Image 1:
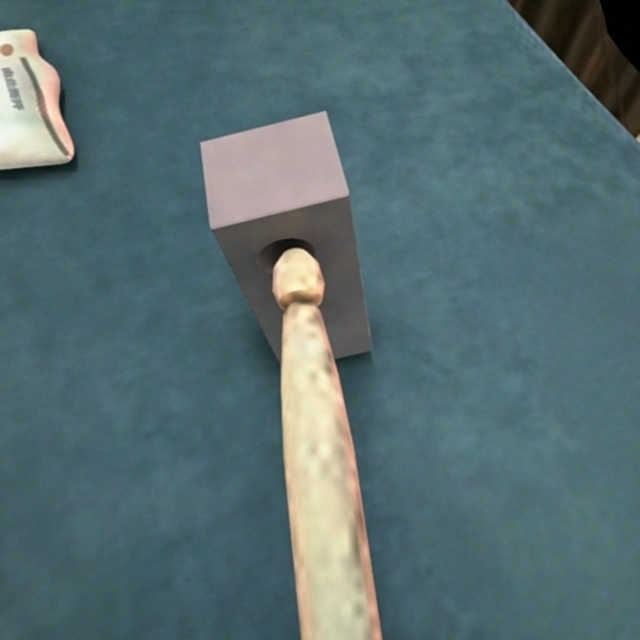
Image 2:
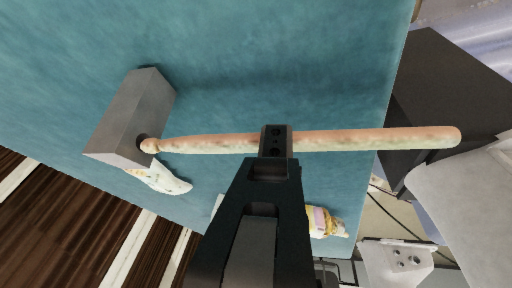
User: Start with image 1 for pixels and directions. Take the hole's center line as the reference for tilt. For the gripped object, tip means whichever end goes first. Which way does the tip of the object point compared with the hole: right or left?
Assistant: Right

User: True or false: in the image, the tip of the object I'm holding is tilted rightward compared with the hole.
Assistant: True

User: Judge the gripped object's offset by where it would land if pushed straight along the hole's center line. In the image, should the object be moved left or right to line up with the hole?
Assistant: Left

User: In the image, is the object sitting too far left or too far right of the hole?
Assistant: Right

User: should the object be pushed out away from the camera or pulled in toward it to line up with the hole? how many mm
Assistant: pushed out away from the camera, 5 mm

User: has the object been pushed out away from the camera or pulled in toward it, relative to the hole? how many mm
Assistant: pulled in toward the camera, 5 mm

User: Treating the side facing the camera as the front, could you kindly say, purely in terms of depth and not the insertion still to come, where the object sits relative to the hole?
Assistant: In front of it

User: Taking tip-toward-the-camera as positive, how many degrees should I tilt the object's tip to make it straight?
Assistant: -3 degrees
